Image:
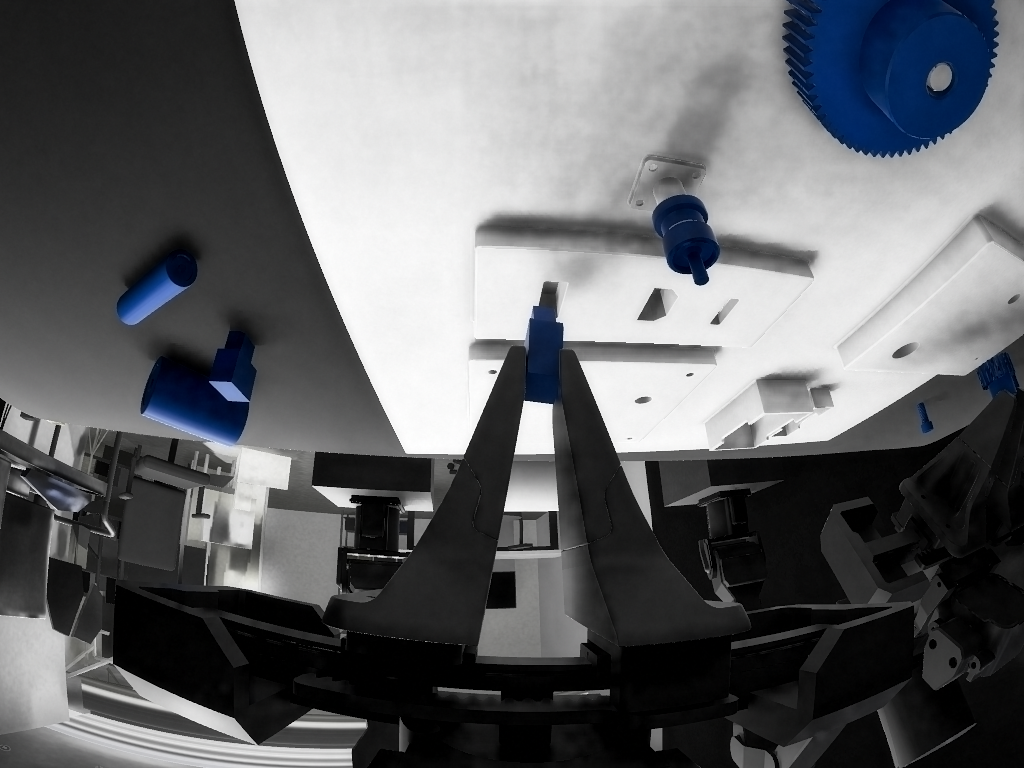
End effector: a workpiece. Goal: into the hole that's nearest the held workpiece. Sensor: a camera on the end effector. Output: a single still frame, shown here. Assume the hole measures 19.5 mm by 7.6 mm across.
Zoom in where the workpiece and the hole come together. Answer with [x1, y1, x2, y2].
[390, 220, 640, 470]
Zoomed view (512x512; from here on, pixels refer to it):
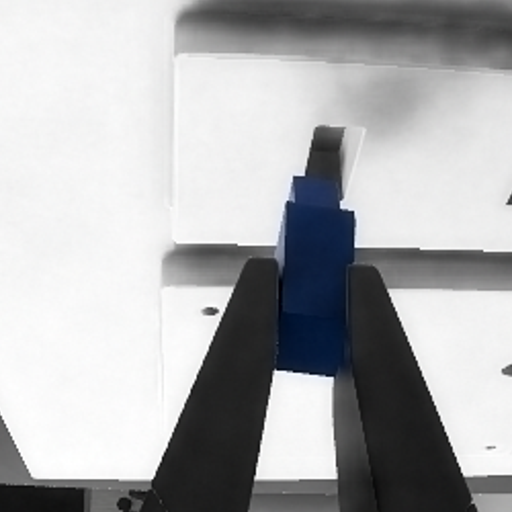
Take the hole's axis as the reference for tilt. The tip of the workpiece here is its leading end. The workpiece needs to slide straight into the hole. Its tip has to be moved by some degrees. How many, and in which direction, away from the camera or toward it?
25 degrees, toward the camera.
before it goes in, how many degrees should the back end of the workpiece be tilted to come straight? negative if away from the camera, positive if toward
-25°
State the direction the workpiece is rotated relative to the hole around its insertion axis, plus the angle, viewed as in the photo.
clockwise, 4°
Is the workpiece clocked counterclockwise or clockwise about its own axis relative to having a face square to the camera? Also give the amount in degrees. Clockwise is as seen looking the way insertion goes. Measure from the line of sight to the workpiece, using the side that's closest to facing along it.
13 degrees clockwise
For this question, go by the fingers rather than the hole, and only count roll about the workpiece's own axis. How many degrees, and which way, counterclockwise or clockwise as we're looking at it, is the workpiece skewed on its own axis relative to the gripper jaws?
6 degrees clockwise
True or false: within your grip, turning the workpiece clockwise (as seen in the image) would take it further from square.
True
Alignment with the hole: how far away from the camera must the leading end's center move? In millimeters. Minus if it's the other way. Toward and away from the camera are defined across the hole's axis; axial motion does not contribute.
+2
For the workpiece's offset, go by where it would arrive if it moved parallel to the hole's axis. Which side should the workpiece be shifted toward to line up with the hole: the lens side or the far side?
the far side
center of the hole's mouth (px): (330, 165)
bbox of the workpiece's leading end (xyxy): [271, 174, 337, 282]
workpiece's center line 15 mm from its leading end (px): (306, 292)
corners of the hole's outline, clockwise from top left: (315, 125), (365, 128), (343, 200), (298, 199)
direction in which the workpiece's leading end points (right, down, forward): [0.02, -0.64, 0.77]
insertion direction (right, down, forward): [-0.03, -0.90, 0.43]
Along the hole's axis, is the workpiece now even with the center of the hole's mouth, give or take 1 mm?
no
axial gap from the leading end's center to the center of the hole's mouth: 13 mm
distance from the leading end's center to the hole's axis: 5 mm
